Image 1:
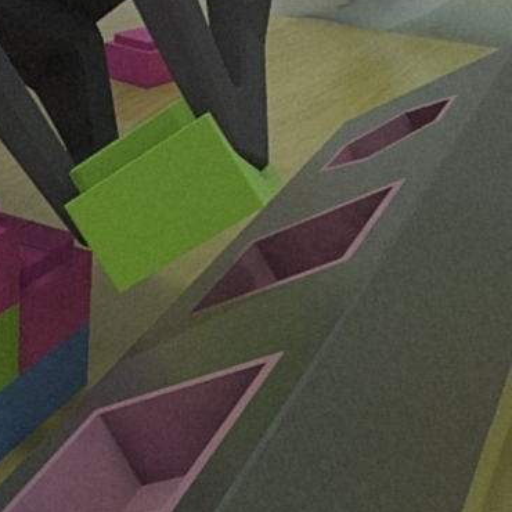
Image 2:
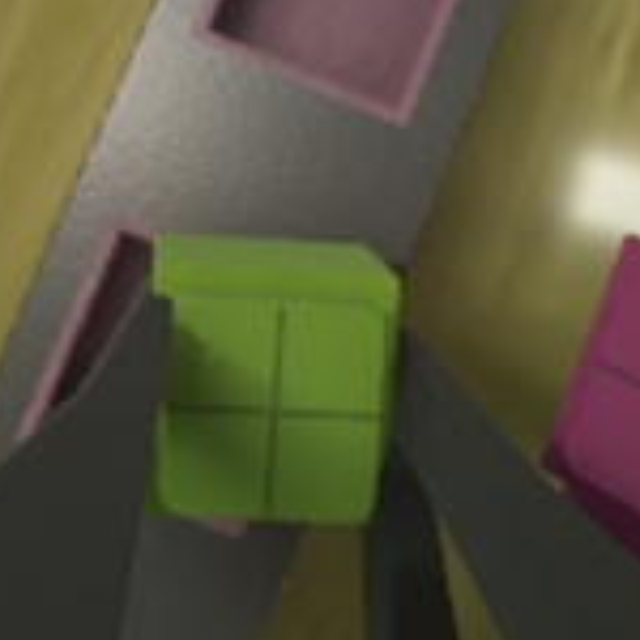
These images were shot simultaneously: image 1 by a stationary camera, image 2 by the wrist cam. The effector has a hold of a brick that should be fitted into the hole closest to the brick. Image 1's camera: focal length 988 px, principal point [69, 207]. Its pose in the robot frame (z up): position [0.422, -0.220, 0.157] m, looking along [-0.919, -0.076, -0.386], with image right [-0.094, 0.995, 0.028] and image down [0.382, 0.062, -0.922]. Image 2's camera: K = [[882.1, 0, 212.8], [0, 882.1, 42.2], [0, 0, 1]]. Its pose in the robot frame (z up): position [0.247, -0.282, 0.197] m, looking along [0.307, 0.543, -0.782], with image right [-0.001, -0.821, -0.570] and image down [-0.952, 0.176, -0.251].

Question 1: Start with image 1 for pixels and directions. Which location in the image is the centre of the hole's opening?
[292, 249]
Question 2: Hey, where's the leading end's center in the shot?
[205, 234]
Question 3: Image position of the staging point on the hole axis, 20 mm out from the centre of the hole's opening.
[242, 162]
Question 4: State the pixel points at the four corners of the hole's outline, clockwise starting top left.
[253, 242], [394, 185], [341, 258], [187, 314]
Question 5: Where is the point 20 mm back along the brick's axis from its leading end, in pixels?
[150, 148]
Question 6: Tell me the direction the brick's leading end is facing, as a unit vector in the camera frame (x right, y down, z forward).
[0.53, 0.85, -0.03]
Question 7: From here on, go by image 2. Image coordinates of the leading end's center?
[254, 345]
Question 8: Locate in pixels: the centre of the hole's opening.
[175, 372]
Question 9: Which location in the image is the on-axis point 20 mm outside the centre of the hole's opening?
[168, 410]
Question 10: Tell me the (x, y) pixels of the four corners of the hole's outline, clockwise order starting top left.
[119, 228], [316, 313], [233, 521], [32, 432]
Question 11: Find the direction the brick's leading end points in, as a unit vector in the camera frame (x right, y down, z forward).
[-0.05, 0.01, 1.00]
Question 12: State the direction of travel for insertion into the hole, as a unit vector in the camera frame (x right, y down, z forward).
[0.00, 0.11, 0.99]
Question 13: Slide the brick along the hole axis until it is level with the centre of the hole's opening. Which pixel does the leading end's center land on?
[251, 328]
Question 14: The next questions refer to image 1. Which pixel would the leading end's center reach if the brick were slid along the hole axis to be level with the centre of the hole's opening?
[236, 287]
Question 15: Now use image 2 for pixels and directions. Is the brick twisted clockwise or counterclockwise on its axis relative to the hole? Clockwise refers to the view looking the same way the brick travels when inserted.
counterclockwise
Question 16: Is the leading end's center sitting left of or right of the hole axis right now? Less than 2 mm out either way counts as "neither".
right
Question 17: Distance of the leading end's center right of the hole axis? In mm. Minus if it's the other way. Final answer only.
12.4
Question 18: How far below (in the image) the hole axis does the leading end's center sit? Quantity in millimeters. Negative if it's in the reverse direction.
-7.0
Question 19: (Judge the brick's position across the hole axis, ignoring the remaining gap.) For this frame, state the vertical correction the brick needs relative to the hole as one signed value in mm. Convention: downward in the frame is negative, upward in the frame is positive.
-7.0 mm
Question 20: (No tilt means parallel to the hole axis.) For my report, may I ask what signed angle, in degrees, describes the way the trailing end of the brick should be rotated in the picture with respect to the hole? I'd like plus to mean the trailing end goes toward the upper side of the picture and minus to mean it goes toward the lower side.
+5.7°
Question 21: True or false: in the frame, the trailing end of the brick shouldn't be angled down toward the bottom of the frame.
True
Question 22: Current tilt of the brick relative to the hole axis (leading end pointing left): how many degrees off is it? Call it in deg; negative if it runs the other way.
3.1
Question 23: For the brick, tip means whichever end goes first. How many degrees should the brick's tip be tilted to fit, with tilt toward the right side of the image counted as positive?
3.1°
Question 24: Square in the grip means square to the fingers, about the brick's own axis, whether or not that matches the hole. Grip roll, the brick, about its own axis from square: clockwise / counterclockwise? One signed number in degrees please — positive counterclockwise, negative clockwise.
8.8
